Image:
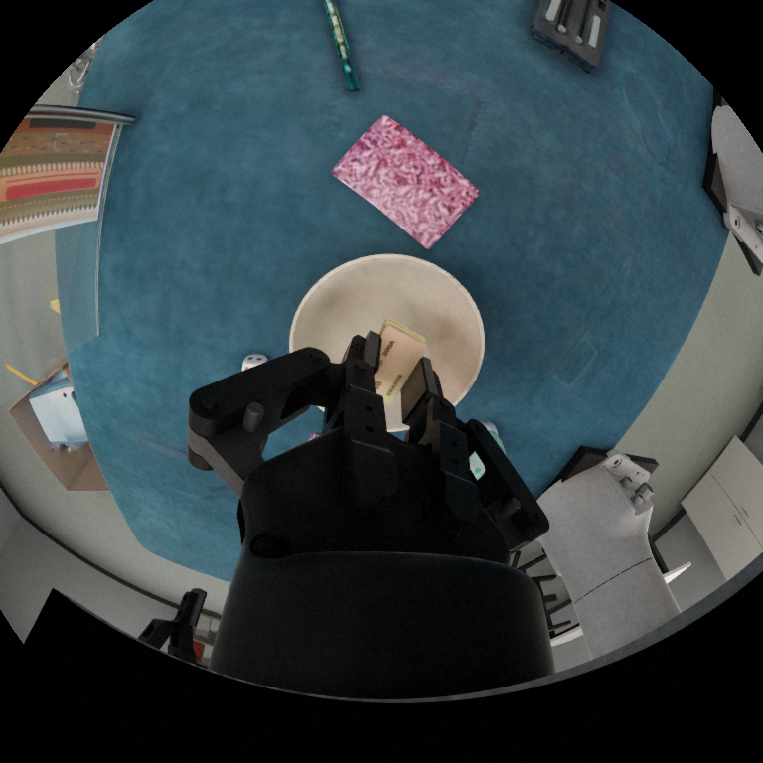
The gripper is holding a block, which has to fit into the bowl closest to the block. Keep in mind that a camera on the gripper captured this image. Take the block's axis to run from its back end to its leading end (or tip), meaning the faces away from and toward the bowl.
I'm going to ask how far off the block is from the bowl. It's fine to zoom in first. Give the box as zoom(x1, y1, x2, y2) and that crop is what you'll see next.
zoom(240, 120, 640, 520)
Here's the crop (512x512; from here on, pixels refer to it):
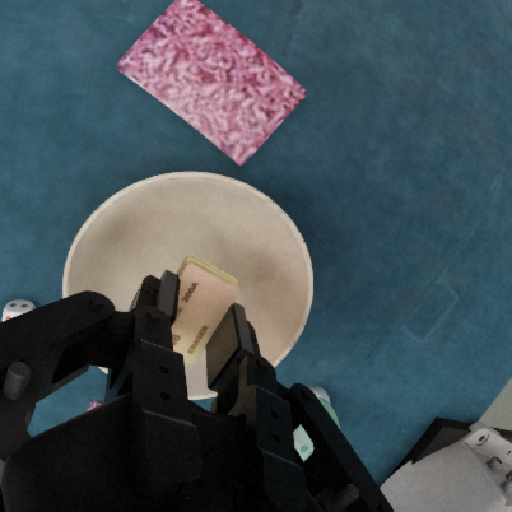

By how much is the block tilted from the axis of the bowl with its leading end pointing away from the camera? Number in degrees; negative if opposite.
2

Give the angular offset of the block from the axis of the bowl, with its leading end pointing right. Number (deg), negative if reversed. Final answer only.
2

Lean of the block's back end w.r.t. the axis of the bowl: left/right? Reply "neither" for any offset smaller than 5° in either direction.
neither
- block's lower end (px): [190, 304]
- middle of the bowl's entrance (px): [189, 301]
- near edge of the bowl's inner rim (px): [176, 178]
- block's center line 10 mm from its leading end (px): [191, 314]
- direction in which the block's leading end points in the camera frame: [0.01, -0.49, 0.87]
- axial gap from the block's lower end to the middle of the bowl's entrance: 2.4 mm
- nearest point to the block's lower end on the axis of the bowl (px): [189, 304]
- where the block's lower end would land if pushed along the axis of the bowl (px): [190, 302]
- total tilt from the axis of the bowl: 3°
